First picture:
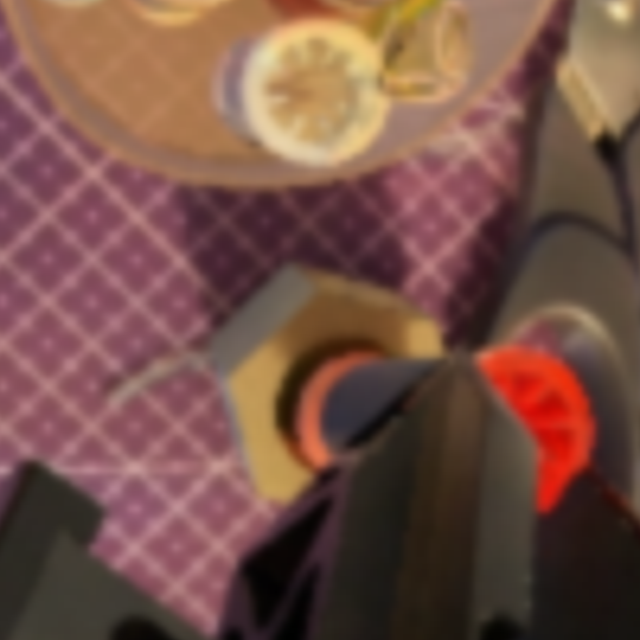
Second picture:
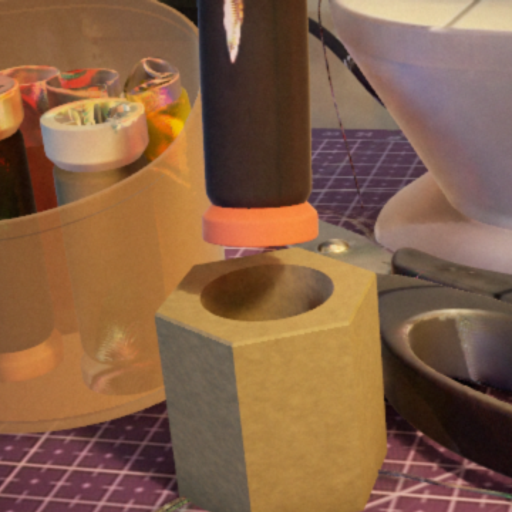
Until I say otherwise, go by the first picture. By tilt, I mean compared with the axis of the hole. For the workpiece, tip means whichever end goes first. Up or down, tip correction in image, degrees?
Up 10°

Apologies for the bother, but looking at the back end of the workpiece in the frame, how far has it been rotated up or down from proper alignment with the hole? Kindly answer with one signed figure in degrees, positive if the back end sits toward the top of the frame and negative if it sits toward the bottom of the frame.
+10°

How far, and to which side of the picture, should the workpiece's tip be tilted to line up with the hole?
10° to the right

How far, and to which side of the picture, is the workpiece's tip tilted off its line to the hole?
10° to the left

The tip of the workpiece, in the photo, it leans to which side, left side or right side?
left
